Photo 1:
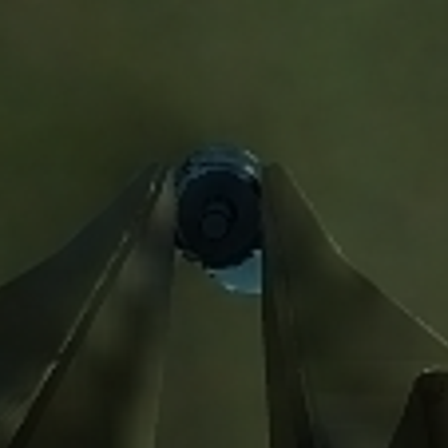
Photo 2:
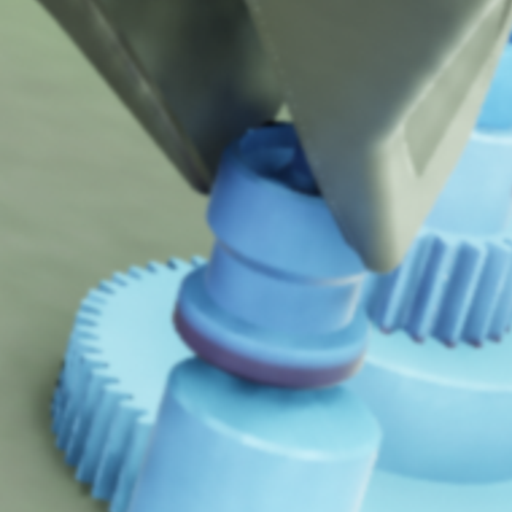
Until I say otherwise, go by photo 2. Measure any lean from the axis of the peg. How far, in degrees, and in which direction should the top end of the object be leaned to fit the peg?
2° to the right

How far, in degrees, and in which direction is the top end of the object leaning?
2° to the left

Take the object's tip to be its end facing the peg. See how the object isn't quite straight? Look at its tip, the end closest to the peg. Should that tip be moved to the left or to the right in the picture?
Left

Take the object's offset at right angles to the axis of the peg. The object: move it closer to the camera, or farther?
Closer

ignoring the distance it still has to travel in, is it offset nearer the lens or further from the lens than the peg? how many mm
further from the lens, 5.9 mm

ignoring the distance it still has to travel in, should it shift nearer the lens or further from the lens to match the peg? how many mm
nearer the lens, 5.9 mm

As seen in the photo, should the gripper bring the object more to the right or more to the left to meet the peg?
It should bring it more to the right.

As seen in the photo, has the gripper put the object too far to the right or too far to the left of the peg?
It has put it too far to the left.

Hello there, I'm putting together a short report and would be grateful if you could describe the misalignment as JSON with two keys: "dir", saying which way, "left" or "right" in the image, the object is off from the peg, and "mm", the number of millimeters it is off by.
{"dir": "left", "mm": 2.0}

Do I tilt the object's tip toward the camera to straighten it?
Yes.

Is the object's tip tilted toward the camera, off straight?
No.
